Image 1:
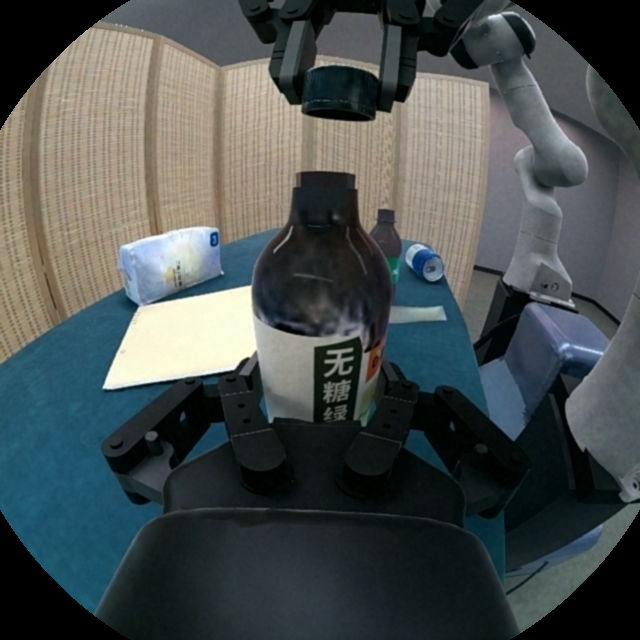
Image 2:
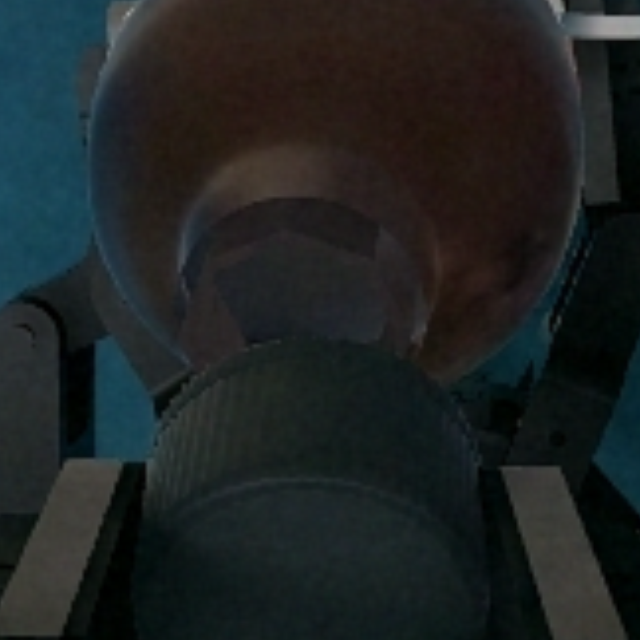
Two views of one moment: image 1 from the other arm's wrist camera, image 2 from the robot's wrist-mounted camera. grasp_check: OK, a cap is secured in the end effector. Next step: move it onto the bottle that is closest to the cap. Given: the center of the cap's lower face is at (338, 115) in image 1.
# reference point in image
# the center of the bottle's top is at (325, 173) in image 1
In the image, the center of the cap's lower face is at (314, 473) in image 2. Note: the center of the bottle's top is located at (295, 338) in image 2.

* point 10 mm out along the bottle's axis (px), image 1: (326, 150)
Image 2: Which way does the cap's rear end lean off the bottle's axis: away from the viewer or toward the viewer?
away
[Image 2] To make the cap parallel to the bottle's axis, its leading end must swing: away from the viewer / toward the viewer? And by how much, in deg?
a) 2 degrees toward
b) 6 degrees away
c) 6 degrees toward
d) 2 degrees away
b
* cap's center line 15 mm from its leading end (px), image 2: (310, 584)
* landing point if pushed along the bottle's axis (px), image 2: (335, 345)
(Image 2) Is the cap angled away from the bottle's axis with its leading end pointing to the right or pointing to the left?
left
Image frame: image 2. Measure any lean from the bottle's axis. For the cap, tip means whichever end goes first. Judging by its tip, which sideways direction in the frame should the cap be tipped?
Right
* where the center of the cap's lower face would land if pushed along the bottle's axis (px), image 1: (336, 173)
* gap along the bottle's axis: 0.0256 m
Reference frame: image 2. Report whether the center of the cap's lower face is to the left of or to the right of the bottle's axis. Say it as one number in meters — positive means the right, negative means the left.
0.0043
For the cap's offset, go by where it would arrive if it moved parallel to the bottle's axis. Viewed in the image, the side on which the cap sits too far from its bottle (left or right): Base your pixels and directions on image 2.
Right
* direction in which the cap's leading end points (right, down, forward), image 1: [-0.08, 0.81, 0.58]
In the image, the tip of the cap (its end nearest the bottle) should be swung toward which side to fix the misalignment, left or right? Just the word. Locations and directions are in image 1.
right
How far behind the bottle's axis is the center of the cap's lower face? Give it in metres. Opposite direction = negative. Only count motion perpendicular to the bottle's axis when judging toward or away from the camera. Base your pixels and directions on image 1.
-0.0012
